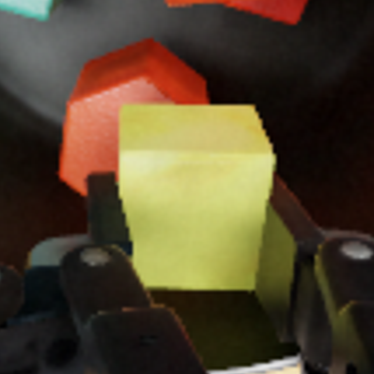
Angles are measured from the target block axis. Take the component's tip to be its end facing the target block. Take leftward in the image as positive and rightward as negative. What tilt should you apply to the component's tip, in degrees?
-4.1°
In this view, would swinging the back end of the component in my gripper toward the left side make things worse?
No
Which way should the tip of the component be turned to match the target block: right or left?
Right
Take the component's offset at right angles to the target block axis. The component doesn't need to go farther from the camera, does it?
Yes, it does.
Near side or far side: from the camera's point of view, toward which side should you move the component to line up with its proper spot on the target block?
Far side
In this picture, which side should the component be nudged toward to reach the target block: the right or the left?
It should be nudged toward the left.
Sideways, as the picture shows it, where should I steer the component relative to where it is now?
Further left
